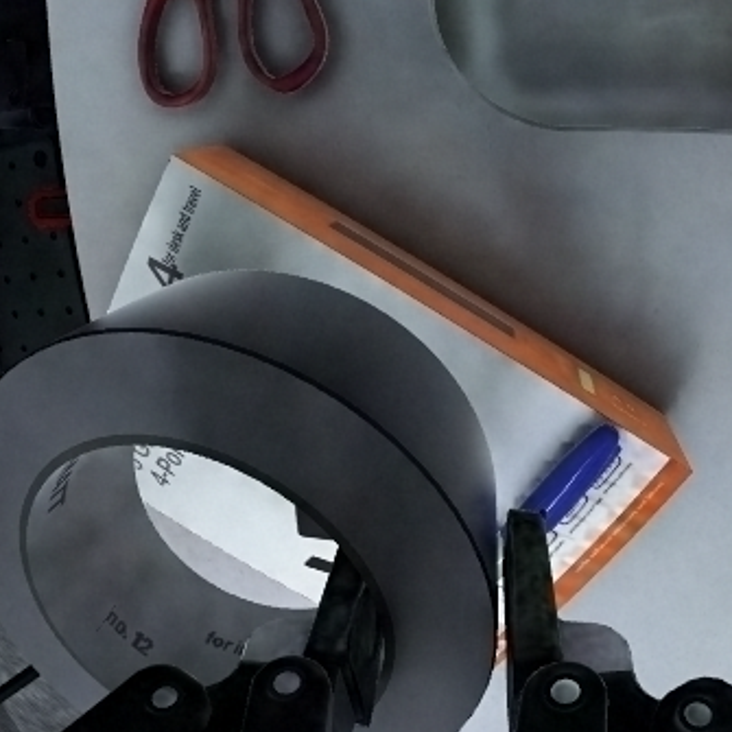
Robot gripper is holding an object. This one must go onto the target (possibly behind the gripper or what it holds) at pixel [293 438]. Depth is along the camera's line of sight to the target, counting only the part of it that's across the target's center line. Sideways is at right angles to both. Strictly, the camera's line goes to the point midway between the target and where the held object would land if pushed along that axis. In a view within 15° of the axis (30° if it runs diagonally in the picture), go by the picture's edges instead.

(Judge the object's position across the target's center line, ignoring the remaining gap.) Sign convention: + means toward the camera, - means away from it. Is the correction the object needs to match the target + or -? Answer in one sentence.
The correction is -.

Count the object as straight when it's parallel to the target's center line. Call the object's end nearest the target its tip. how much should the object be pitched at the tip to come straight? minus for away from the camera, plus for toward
+3°

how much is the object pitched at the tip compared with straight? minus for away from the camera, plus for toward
-3°

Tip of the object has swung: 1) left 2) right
2

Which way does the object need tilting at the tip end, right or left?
Left

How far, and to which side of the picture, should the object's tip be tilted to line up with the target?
2° to the left
